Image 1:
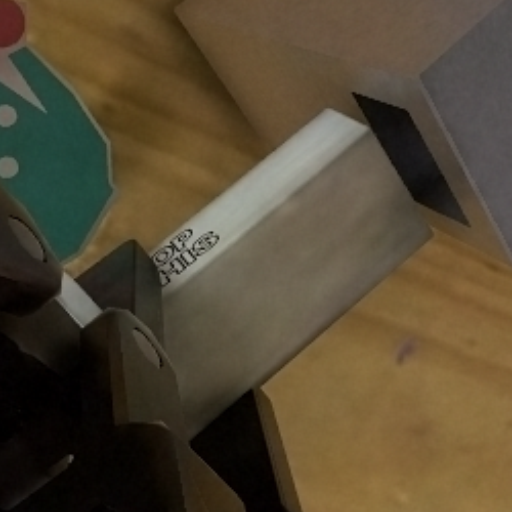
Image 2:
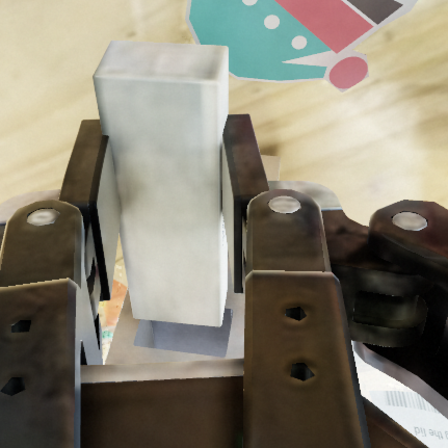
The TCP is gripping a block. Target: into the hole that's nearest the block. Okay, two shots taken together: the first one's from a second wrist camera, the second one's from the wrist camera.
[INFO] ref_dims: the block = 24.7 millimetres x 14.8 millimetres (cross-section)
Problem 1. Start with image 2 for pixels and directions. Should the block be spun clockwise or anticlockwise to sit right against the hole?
clockwise
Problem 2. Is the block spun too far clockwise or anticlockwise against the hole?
anticlockwise
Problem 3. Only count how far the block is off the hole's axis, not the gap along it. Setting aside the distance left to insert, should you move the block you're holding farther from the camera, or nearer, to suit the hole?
Nearer
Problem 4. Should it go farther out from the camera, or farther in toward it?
Farther in toward the camera, 6 mm.
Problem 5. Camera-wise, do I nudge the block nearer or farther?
nearer
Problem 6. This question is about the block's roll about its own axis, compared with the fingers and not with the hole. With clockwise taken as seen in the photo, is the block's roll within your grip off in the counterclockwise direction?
No
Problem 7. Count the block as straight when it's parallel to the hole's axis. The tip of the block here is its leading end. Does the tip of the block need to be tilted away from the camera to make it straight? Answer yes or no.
yes
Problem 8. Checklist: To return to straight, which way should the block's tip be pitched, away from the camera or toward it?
The tip should be pitched 4° away from the camera.
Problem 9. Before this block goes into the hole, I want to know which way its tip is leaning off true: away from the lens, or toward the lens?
Toward the lens
